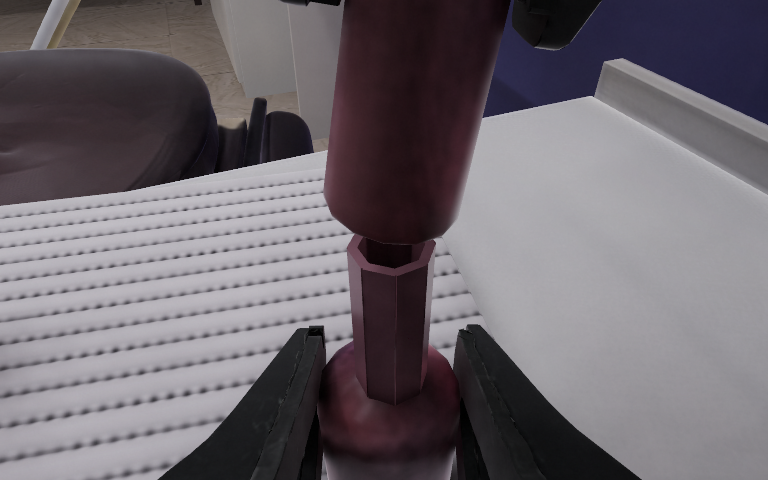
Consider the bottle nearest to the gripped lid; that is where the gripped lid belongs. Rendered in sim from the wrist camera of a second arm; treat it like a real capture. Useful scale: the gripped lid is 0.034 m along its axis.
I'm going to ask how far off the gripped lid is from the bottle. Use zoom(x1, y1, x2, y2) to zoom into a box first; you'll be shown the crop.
zoom(170, 0, 630, 460)
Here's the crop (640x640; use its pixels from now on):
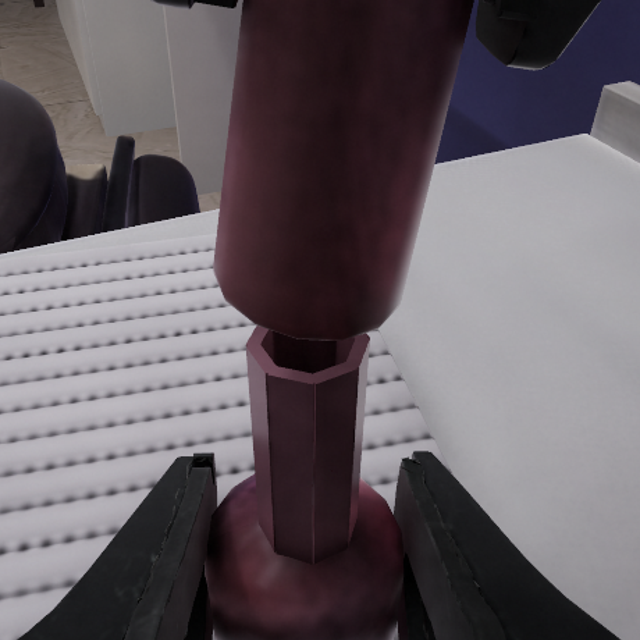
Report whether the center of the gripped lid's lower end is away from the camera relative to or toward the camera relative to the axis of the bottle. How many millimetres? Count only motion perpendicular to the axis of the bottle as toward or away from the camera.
Toward, 4.8 mm
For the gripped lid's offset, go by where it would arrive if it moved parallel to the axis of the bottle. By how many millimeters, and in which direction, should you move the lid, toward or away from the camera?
4.8 mm away from the camera
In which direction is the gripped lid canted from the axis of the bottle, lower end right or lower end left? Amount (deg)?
Left, 7.9°
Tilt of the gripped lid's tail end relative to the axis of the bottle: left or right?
Right
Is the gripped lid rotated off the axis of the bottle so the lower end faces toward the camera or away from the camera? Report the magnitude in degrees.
Toward, 2.0°
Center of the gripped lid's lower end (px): [306, 286]
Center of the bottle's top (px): [308, 341]
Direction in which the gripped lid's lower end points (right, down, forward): [-0.14, 0.78, 0.60]
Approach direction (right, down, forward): [0.00, 0.77, 0.64]
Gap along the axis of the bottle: 10.2 mm
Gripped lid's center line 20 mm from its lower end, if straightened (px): [308, 44]
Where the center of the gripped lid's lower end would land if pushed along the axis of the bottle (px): [305, 374]
